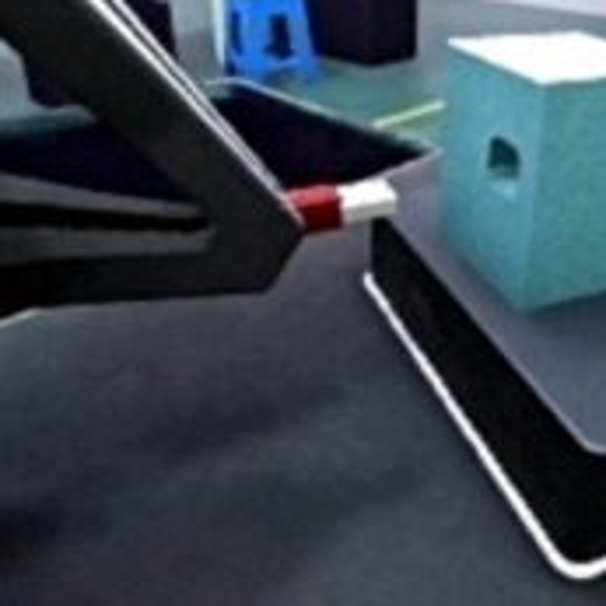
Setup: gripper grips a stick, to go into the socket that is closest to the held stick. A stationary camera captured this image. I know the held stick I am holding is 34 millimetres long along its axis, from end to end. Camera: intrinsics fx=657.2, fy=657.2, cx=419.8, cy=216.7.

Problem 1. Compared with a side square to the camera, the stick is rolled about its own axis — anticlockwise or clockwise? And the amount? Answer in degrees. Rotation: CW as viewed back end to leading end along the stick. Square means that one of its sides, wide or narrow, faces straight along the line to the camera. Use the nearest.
Hard to tell from this view: probably between 60° clockwise and 21° clockwise. A closer look or another angle would help.
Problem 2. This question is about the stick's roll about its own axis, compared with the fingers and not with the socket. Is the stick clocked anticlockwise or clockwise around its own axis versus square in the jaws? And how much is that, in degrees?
Can't tell exactly from this view: somewhere between 8° clockwise and 31° anticlockwise. I'd look again from closer, or from another side.
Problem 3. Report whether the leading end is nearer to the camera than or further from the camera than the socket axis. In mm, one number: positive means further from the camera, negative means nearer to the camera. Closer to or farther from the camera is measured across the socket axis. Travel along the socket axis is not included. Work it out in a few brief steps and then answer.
Leading end at (390, 196), socket at (503, 167)
Gap along the axis ≈ 23.5 mm
Pushed straight in, it lands at (497, 180)
Its miss has a component of 7.5 px further from the camera
Scale that way ≈ 2.5 px/mm
Offset = 7.5 / 2.5 = 3.0 mm
So: 3.0
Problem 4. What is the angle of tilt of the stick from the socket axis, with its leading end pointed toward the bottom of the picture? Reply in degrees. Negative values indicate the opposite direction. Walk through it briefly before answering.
Leading end at (390, 196)
10 mm back along its center line: (339, 205)
If it were straight, that would be at (339, 204)
The difference has a component of 1.6 px toward the bottom of the picture
At about 5.44 px/mm, that's 1.6 / 5.44 = 0.3 mm
Its back end leans asin(0.3 / 10) = 2° that way, so its leading end points toward the top of the picture
So: -2
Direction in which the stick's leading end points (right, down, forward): [0.93, -0.18, 0.33]
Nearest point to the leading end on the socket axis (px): (393, 182)
